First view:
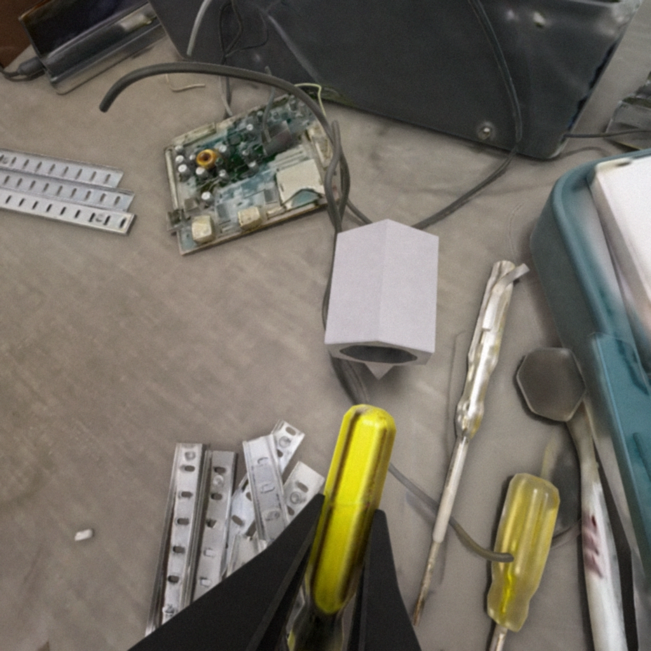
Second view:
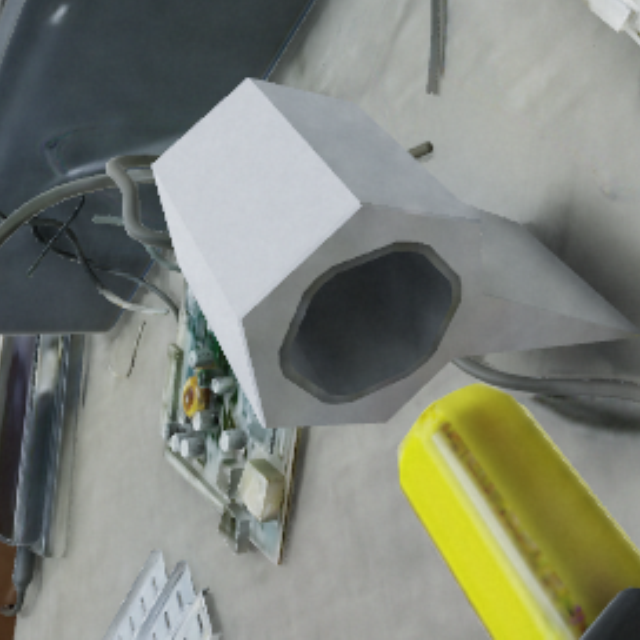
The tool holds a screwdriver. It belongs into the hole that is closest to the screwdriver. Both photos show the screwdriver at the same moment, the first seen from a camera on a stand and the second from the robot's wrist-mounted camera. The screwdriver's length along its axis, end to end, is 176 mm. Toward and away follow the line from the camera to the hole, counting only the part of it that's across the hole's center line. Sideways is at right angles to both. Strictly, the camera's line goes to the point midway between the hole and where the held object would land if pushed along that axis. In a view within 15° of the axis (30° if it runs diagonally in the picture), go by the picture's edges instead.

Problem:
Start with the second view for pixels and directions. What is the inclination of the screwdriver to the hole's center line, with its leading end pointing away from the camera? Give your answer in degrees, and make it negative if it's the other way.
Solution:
-14.0
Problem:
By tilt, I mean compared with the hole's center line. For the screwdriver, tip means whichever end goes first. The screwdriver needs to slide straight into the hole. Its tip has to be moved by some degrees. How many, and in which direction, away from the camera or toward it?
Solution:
14.0 degrees, away from the camera.
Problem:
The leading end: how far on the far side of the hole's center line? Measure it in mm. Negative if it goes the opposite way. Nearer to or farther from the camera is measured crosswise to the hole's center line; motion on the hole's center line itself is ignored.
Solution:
-0.4
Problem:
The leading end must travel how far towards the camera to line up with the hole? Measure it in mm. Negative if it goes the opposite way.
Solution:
-0.4
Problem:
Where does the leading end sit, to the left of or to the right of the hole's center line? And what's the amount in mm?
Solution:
Left, 0.6 mm
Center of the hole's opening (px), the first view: (378, 355)
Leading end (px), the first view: (373, 407)
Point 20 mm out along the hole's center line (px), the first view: (373, 408)
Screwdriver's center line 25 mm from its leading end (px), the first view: (357, 475)
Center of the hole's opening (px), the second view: (375, 324)
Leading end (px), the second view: (436, 413)
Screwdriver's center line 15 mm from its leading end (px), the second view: (506, 507)
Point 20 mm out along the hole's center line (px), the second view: (443, 414)
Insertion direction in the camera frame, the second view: [-0.51, -0.46, 0.72]
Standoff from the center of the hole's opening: 19.4 mm
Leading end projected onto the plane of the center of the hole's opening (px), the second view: (370, 325)
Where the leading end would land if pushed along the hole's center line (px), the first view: (377, 354)
